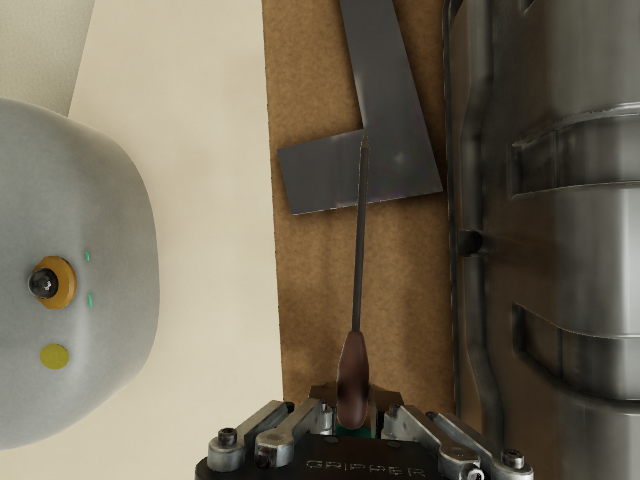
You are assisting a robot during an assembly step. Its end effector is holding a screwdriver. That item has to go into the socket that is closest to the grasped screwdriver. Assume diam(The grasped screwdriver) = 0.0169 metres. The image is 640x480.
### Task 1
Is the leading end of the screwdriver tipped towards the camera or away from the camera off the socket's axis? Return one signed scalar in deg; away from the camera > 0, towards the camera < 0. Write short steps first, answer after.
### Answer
Leading end at (350, 424)
50 mm back along its center line: (355, 334)
If it were straight, that would be at (363, 335)
The difference has a component of 0.3 px away from the camera
At about 0.55 px/mm, that's 0.3 / 0.55 = 0.5 mm
Its tail end leans asin(0.5 / 50) = 1° that way, so its leading end points towards the camera
Answer: -1
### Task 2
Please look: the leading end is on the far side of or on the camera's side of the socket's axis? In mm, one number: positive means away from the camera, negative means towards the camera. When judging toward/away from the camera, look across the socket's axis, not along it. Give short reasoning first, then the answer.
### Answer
Leading end at (350, 424), socket at (355, 435)
Gap along the axis ≈ 1.8 mm
Pushed straight in, it lands at (350, 427)
Its miss has a component of 7.0 px away from the camera
Scale that way ≈ 1.0 px/mm
Offset = 7.0 / 1.0 = 7.0 mm
Answer: 7.0
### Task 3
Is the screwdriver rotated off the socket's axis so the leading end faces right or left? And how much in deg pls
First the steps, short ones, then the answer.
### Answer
Leading end at (350, 424)
50 mm back along its center line: (355, 334)
If it were straight, that would be at (363, 335)
The difference has a component of 7.7 px left
At about 1.88 px/mm, that's 7.7 / 1.88 = 4.1 mm
Its tail end leans asin(4.1 / 50) = 5° that way, so its leading end points right
Answer: 5° right
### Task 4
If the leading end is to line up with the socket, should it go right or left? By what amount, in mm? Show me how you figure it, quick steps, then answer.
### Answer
Leading end at (350, 424), socket at (355, 435)
Gap along the axis ≈ 1.8 mm
Pushed straight in, it lands at (350, 427)
Its miss has a component of 5.8 px left
Scale that way ≈ 1.89 px/mm
Offset = 5.8 / 1.89 = 3.1 mm
Answer: 3.1 mm right
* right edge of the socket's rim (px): (375, 440)
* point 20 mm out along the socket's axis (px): (360, 399)
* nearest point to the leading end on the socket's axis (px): (355, 432)
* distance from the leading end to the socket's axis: 7.7 mm
